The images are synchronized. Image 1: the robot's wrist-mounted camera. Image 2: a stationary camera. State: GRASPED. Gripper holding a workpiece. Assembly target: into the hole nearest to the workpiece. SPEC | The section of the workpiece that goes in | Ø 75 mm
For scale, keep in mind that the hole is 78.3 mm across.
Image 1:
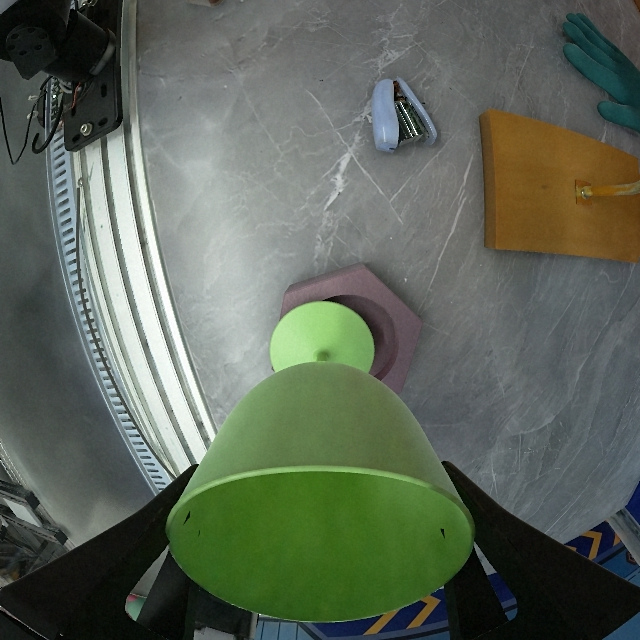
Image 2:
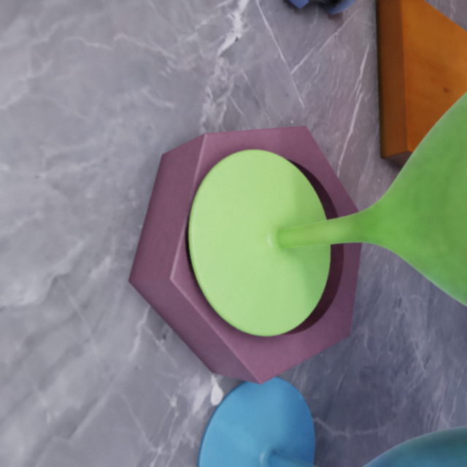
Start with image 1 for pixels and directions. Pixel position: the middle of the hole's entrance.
(346, 346)
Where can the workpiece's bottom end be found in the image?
(321, 352)
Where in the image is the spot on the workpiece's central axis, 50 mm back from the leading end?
(321, 384)
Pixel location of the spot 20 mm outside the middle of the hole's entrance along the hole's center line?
(348, 357)
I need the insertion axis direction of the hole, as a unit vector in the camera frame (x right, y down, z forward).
[0.02, -0.27, 0.96]
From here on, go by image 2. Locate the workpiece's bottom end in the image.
(266, 241)
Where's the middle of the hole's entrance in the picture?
(286, 244)
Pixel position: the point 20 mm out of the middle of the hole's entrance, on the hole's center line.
(320, 240)
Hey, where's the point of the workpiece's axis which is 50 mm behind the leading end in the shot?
(371, 226)
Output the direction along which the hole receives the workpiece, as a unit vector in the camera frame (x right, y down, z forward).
[-0.61, 0.10, 0.79]
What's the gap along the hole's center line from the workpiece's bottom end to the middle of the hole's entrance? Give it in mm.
7 mm
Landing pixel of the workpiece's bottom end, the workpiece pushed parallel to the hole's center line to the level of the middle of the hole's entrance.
(254, 242)
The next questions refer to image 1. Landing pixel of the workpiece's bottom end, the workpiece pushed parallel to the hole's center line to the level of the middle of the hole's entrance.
(322, 348)
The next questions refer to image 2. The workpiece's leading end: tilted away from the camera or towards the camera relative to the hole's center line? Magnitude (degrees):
Towards, 1 deg
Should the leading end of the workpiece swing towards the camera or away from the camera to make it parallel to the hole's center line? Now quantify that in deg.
Away, 1 deg
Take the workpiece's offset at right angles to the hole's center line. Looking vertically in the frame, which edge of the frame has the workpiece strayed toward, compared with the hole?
The top edge
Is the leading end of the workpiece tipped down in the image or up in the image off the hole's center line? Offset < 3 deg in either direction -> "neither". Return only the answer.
neither
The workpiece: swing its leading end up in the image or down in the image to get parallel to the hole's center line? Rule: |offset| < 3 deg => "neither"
neither
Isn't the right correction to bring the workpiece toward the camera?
No
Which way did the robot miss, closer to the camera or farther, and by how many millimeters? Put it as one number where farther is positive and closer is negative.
-18 mm
